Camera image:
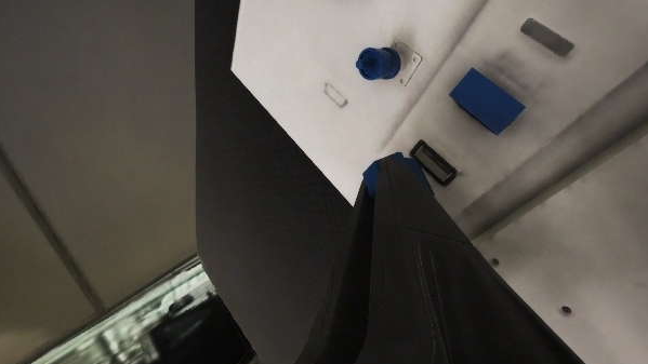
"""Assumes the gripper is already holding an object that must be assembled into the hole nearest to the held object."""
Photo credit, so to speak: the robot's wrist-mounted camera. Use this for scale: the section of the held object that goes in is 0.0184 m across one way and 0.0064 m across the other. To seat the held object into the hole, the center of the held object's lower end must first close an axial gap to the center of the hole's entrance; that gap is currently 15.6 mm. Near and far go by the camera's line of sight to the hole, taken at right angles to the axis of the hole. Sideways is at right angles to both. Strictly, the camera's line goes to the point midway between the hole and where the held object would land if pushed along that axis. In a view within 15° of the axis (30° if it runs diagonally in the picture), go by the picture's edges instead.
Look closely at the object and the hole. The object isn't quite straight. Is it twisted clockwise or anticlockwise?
clockwise
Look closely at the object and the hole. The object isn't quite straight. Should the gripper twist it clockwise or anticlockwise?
anticlockwise
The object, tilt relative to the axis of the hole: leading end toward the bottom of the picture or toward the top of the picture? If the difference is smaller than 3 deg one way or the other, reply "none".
Down
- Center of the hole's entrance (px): (432, 163)
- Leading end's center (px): (420, 180)
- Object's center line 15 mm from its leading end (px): (395, 179)
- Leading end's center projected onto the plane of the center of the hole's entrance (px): (434, 167)
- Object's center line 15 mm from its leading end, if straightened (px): (404, 195)
